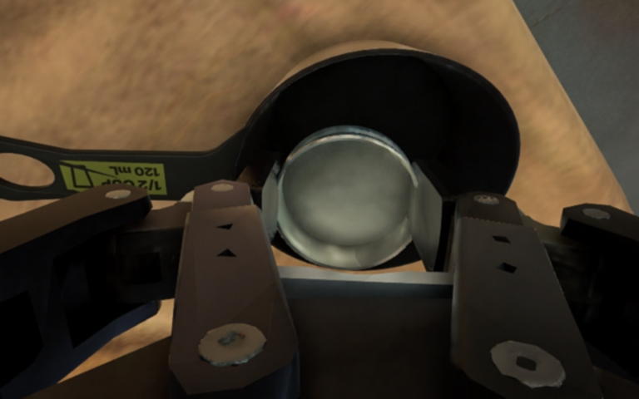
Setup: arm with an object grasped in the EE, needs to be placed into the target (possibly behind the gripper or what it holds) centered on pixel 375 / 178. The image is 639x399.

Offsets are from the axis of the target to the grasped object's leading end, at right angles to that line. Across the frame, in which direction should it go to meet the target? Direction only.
right
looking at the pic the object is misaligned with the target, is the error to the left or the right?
to the left
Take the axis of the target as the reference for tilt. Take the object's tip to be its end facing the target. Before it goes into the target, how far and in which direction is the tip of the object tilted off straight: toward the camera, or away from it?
9° away from the camera
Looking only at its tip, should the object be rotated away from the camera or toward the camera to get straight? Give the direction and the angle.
Toward the camera, 9°
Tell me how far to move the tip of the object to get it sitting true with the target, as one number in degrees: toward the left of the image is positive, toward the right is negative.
6°
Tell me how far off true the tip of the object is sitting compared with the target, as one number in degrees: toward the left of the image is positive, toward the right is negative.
-6°
